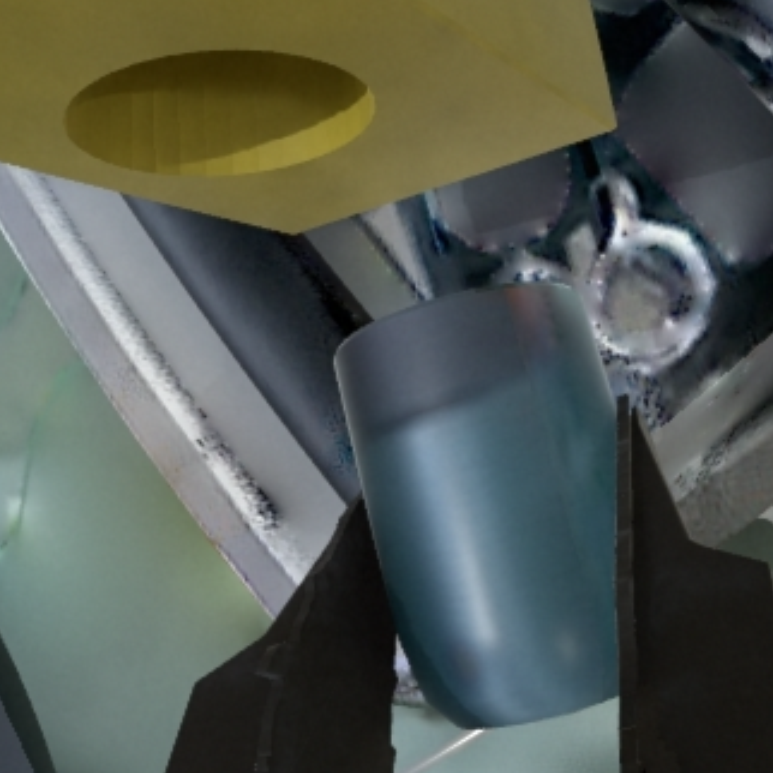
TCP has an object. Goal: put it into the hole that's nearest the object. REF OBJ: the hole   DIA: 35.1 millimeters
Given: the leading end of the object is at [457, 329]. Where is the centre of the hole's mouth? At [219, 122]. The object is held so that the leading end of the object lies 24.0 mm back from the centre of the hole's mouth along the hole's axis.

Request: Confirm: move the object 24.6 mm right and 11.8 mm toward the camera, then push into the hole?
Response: No. That move goes the wrong way. Tilt the object's rear end 6° left and 6° away from the camera, pivoting on its leading end. Move the object 24.6 mm left and 11.8 mm toward the camera. Then push it straight in.

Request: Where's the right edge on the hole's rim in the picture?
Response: [375, 106]

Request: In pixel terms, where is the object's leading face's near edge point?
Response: [467, 288]

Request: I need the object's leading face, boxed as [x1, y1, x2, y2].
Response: [333, 279, 580, 369]

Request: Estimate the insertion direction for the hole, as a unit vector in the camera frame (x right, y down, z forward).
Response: [-0.14, -0.94, 0.32]

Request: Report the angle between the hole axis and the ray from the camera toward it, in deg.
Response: 67°

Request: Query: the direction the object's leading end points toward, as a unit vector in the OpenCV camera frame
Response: [-0.24, -0.88, 0.41]

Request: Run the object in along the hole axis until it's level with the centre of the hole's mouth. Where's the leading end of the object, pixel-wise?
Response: [431, 138]

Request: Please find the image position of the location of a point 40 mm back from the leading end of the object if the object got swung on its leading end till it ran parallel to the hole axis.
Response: [506, 665]
